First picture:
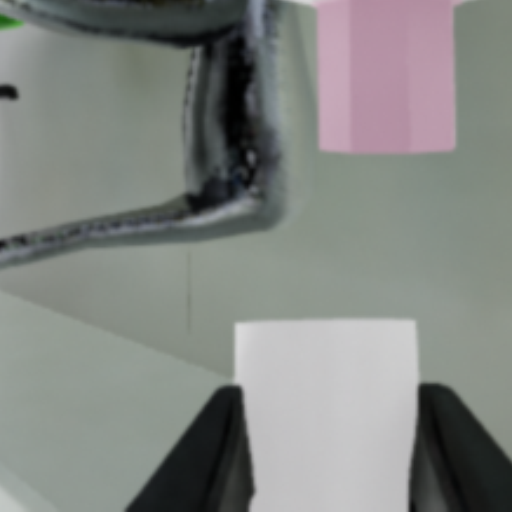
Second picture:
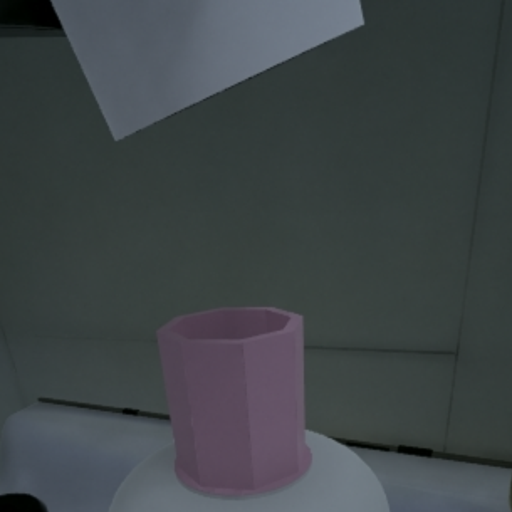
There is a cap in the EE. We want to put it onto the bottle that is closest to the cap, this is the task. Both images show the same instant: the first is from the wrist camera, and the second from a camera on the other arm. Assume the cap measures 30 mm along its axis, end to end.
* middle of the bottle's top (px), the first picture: (388, 148)
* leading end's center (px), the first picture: (325, 322)
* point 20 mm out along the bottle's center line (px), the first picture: (391, 299)
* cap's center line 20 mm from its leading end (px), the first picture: (328, 491)
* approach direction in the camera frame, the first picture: [-0.02, -1.00, 0.01]
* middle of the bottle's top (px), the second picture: (229, 323)
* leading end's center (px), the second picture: (234, 85)
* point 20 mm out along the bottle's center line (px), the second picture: (211, 132)
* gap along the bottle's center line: 22.9 mm
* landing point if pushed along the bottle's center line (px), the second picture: (252, 339)
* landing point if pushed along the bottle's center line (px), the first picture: (322, 149)

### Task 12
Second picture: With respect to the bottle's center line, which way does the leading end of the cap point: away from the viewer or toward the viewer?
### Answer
away

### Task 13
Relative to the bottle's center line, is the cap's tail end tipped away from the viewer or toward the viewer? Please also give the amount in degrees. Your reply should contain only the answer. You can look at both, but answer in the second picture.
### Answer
toward, 6°

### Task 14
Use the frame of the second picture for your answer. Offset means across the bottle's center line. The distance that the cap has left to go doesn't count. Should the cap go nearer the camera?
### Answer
No

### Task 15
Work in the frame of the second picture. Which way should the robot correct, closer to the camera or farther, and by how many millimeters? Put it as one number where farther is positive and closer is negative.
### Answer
+8.4 mm

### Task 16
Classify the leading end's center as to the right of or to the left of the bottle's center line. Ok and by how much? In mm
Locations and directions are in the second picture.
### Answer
right, 2.6 mm

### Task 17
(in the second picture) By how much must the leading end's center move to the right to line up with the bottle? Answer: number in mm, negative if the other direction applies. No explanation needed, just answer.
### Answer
-2.6

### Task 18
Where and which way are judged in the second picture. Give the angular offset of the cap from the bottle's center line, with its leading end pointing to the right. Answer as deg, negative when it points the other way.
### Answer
17
